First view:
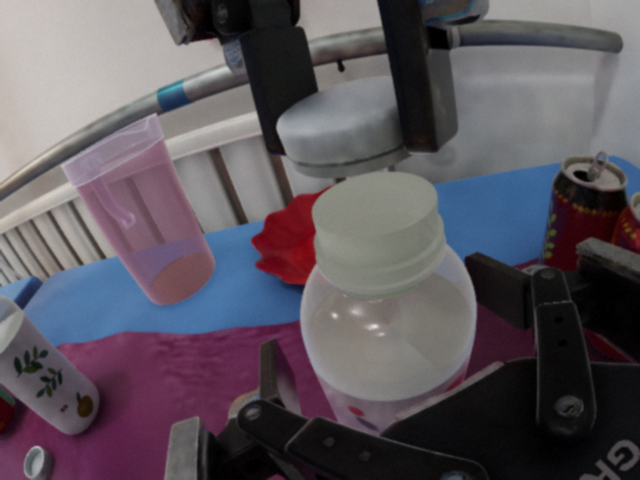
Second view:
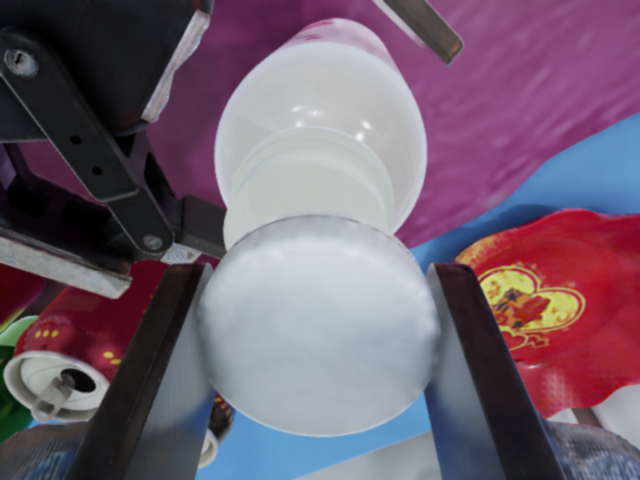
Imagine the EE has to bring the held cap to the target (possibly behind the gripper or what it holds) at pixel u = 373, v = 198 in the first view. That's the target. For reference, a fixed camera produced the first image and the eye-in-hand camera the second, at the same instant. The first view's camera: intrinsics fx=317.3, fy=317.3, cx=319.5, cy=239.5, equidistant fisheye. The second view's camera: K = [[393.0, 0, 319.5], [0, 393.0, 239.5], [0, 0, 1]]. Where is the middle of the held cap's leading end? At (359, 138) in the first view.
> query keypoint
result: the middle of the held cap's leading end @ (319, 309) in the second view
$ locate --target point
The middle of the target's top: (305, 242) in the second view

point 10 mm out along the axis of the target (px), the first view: (367, 165)
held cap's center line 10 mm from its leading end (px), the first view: (349, 104)
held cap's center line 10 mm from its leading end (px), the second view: (316, 345)
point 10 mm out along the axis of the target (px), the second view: (301, 270)
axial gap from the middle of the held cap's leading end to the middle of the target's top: 15.8 mm
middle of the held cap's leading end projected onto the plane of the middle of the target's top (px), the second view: (323, 260)
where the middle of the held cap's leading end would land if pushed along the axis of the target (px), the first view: (369, 189)
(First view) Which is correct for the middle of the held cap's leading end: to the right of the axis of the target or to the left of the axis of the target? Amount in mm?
0.5 mm left
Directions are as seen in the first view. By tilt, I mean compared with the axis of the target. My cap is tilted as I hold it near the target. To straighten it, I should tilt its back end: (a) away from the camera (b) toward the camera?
a
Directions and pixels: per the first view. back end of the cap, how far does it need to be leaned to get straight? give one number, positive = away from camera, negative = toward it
+6°
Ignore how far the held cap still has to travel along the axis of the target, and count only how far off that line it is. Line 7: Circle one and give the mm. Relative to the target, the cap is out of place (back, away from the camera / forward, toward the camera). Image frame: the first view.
Back, away from the camera, 5.9 mm
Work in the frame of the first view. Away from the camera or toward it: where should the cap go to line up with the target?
Toward it
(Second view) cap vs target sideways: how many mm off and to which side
4.2 mm, right
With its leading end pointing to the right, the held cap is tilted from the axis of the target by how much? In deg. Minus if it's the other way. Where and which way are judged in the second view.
1
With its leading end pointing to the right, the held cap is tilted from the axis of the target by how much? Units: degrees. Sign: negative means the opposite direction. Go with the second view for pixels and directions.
1
